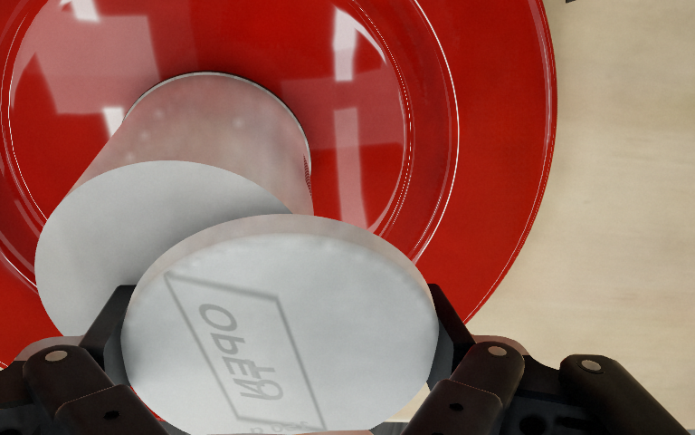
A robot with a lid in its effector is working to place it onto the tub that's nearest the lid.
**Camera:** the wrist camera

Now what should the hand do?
Tilt the lid's back end 7° nearer to the camera, pivoting on its leading end. Move the lid 28.1 mm to the left and 4.6 mm nearer to the camera. Then push it straight on.

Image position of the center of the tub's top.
[182, 286]

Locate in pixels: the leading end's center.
[285, 336]

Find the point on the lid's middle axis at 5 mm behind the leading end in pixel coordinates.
[285, 350]

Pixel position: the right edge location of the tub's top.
[319, 299]

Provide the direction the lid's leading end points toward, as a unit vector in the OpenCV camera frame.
[-0.10, -0.58, 0.81]

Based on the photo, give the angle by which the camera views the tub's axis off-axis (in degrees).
37

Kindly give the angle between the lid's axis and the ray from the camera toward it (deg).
47

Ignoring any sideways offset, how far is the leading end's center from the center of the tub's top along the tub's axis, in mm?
11.2 mm

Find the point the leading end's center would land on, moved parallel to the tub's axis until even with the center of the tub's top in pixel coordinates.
[285, 309]
